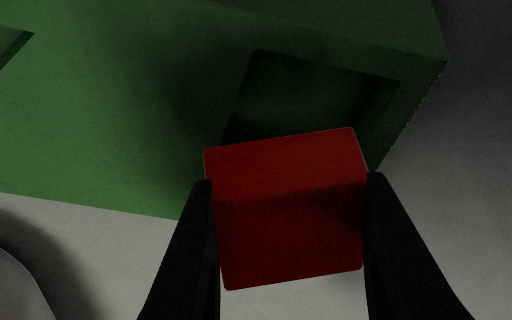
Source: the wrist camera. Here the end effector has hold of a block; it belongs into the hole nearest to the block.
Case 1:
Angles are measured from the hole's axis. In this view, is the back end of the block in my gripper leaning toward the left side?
No
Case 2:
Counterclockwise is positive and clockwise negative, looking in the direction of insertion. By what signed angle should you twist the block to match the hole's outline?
-20°
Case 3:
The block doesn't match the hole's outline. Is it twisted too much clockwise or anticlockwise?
anticlockwise
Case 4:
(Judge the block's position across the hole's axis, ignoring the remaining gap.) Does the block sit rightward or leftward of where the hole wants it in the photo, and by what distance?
Leftward, 6.4 mm
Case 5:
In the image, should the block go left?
No
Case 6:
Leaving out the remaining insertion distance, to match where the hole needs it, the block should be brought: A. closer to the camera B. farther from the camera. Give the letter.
A
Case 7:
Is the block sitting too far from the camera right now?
Yes
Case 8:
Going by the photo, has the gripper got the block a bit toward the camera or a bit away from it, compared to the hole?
A bit away from the camera, 4.6 mm.
